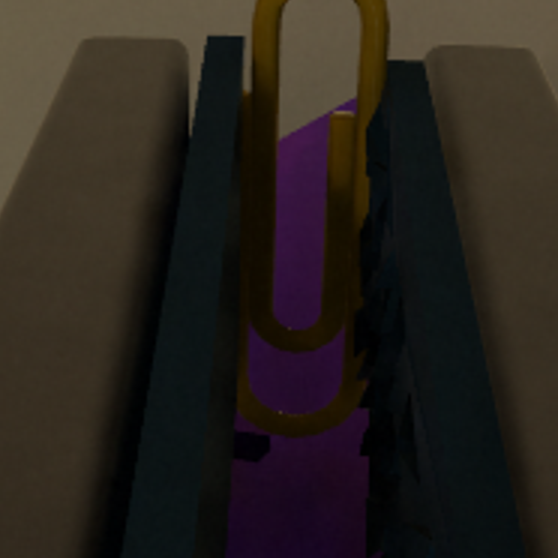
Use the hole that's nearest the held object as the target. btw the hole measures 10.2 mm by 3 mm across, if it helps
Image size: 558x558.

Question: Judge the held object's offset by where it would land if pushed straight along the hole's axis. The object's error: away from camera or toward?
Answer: Toward the camera.
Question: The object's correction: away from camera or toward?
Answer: Away from the camera.
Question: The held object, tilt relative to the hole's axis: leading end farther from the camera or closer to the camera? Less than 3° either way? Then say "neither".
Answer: neither
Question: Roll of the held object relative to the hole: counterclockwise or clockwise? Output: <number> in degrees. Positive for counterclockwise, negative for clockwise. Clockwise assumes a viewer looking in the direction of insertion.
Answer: 11.4
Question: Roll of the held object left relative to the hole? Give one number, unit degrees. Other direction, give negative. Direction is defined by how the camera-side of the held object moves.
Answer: -11.4
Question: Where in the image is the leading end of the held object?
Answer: (292, 437)
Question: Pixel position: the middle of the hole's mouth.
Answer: (190, 437)
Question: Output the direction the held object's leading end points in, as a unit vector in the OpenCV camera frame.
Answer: [-0.01, 0.85, 0.52]
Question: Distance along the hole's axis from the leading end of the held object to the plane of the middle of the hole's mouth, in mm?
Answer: 1.9 mm
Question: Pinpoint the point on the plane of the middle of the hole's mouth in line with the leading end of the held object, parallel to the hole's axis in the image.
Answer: (292, 463)
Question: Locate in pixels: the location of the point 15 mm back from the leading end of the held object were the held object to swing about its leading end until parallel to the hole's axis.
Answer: (297, 209)
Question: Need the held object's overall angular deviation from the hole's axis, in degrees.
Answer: 1.2
